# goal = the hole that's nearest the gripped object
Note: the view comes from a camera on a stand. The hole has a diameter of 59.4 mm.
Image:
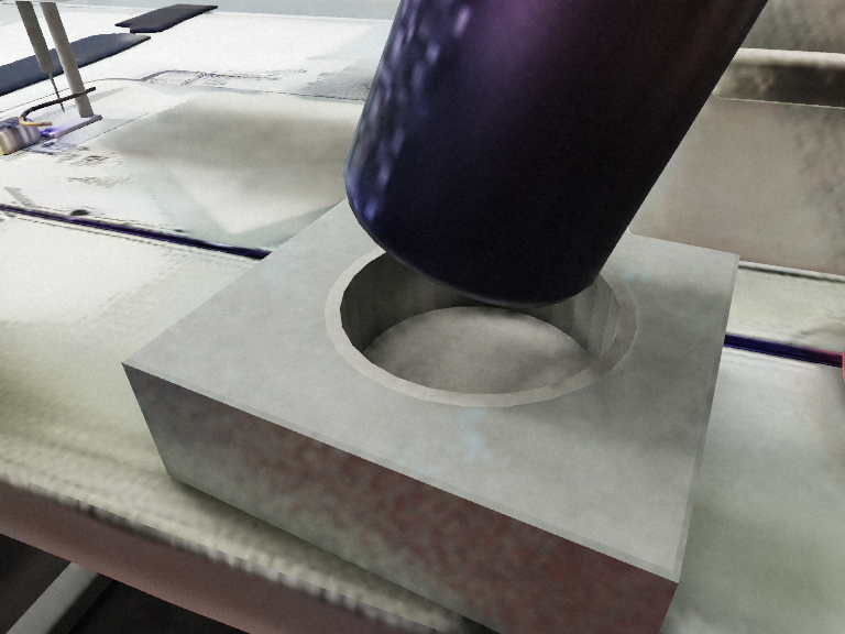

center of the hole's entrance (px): (477, 298)
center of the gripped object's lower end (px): (467, 223)
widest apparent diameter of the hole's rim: 280 px
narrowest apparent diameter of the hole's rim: 161 px
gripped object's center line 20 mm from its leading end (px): (510, 133)
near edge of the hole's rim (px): (476, 394)
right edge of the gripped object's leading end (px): (582, 266)
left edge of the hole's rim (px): (341, 296)
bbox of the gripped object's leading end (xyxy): [343, 154, 583, 310]
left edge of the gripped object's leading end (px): (344, 177)
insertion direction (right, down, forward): [0.03, 0.81, 0.59]
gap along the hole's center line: 18 mm
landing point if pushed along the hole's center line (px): (466, 297)
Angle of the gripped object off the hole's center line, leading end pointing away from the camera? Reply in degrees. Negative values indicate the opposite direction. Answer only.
2
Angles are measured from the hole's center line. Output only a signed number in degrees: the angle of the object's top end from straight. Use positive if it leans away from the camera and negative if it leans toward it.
-2
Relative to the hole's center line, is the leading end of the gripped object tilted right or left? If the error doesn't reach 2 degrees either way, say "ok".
left
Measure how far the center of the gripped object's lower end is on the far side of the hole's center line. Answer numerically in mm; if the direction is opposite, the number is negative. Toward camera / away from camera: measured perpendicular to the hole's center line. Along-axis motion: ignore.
1
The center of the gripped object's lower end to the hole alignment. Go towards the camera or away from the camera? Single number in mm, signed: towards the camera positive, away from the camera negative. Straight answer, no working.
1
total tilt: 22 degrees
